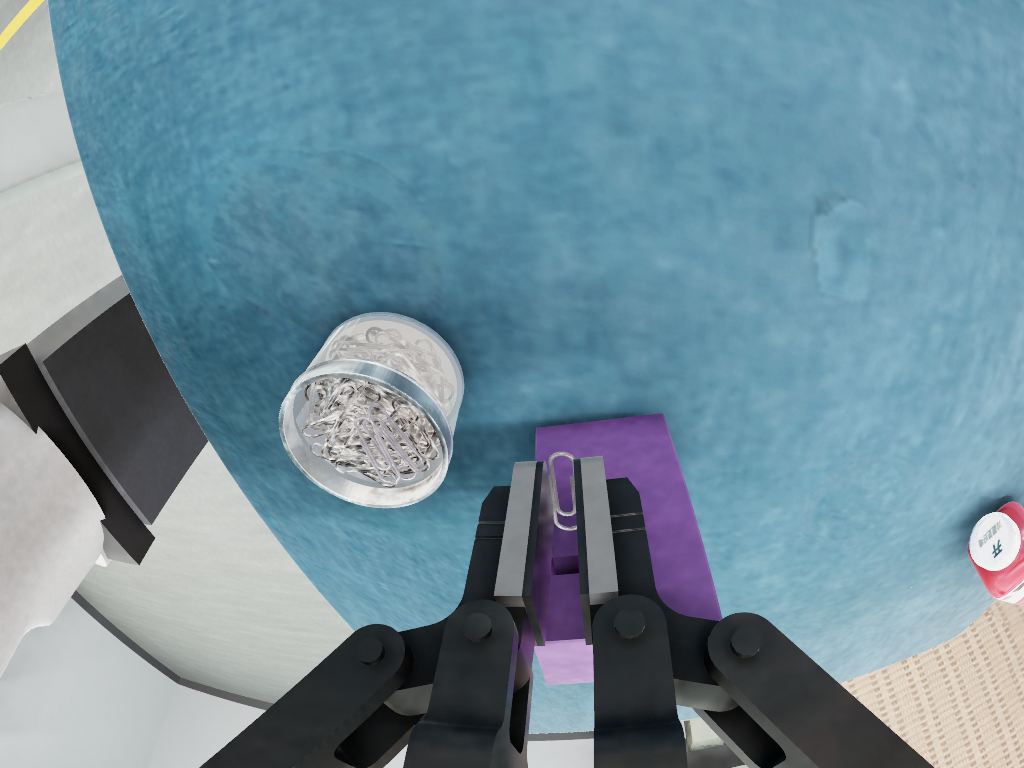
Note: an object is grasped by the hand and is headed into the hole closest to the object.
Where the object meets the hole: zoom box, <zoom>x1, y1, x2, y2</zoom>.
<zoom>510, 420, 670, 580</zoom>
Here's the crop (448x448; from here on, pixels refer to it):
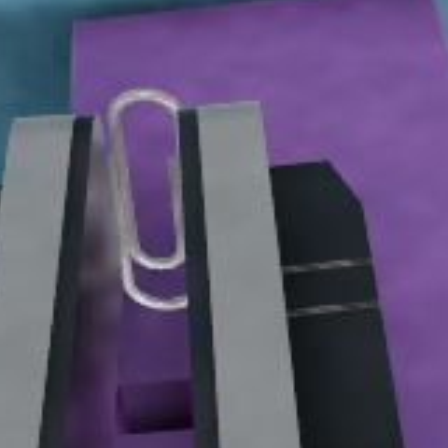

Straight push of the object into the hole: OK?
Not yet. Turn the object 8° anticlockwise, as seen from its back end. Then slide it straight in.

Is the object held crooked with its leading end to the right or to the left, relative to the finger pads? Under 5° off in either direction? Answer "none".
none

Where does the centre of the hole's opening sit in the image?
[173, 405]

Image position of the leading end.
[166, 307]

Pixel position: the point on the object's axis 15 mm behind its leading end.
[152, 204]

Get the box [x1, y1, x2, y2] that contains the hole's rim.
[111, 374, 237, 435]

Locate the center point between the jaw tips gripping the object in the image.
[147, 246]

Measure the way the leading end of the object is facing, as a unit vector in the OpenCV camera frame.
[0.16, 0.82, 0.55]

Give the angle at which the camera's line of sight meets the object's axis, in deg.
38

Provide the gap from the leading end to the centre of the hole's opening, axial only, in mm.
16

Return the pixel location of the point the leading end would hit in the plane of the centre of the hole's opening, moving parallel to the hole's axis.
[178, 399]
